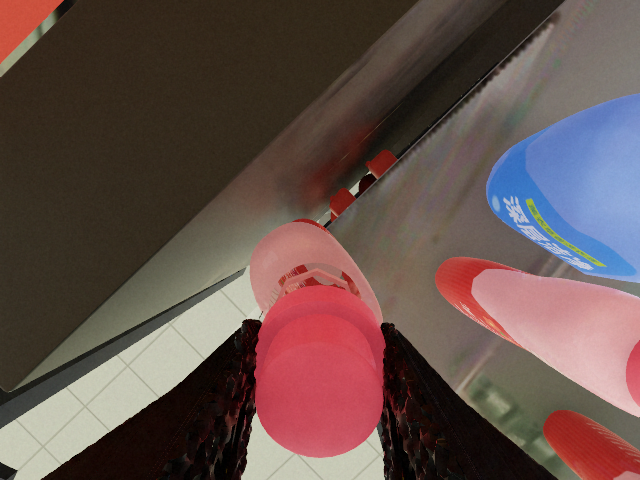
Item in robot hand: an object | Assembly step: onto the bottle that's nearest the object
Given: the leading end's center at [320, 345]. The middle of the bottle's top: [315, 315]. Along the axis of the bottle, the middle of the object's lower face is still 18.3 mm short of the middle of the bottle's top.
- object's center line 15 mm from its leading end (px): [319, 373]
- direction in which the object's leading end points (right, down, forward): [0.01, -0.15, 0.99]
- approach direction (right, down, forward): [0.00, -0.04, 1.00]
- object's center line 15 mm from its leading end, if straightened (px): [320, 366]
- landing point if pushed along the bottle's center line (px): [320, 327]
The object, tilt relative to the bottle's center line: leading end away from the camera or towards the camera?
towards
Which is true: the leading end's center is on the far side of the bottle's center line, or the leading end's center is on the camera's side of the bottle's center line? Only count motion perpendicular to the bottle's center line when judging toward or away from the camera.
far side
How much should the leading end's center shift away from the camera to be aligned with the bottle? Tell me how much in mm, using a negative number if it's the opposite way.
-4
